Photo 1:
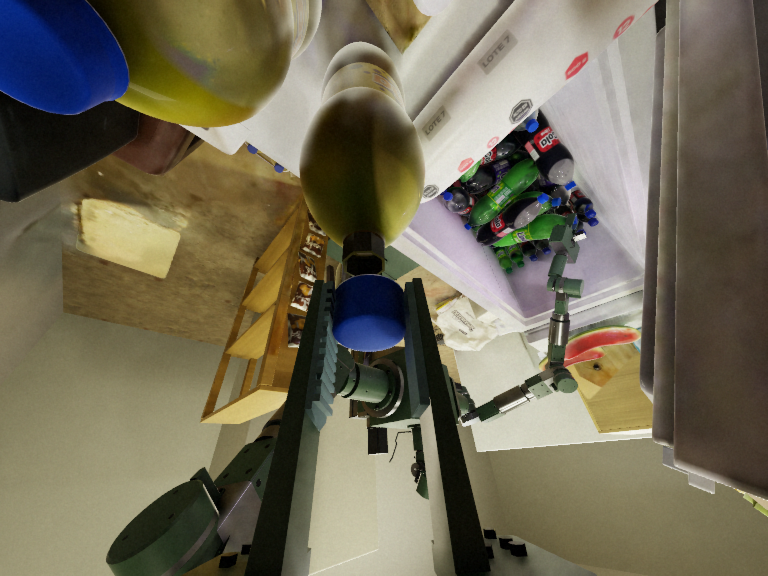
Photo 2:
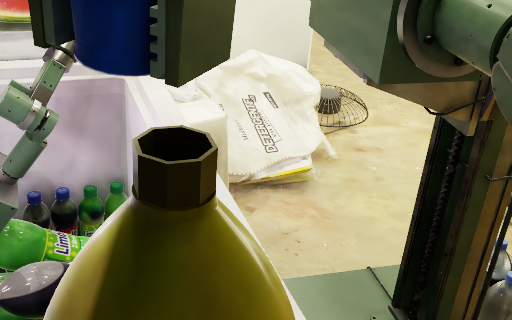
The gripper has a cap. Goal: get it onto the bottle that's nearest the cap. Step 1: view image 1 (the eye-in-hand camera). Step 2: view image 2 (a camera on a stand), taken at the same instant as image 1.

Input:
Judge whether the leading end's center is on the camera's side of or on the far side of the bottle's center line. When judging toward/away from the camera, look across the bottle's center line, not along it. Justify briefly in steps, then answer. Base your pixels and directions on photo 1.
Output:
Photo 1: leading end at (369, 299), bottle at (363, 265)
Photo 2: leading end at (137, 48), bottle at (175, 143)
Let g be the gap along the axis, d the offset away from photo 1's camera, and s the offset to the right in photo 1
s ≈ 2.7 mm
In photo 1 it looks 14.9 mm out along the axis: 0.75 g + 0.66 d - 0.01 s = 14.9
In photo 2 it looks -9.9 mm across the axis (right is positive): 0.58 d - 0.81 s = -9.9
Solving: g = 31.6 mm, d = -13.3 mm
So: camera's side

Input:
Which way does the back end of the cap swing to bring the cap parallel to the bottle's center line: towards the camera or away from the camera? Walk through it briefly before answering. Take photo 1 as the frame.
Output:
Leading end at (369, 299)
10 mm back along its center line: (369, 317)
If it were straight, that would be at (369, 319)
The difference has a component of 1.3 px towards the camera
At about 1.17 px/mm, that's 1.3 / 1.17 = 1.1 mm
Its back end leans asin(1.1 / 10) = 6° that way, so its leading end points away from the camera
So: away

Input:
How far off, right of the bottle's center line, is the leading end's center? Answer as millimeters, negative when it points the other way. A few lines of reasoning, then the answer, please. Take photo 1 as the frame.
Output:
Leading end at (369, 299), bottle at (363, 265)
Gap along the axis ≈ 31.8 mm
Pushed straight on, it lands at (368, 249)
Its miss has a component of 5.0 px right
Scale that way ≈ 1.84 px/mm
Offset = 5.0 / 1.84 = 2.7 mm
So: 2.7
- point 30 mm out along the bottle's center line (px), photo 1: (363, 311)
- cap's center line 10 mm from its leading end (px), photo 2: (134, 10)
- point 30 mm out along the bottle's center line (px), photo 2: (177, 44)
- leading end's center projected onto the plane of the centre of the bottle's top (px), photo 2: (139, 157)
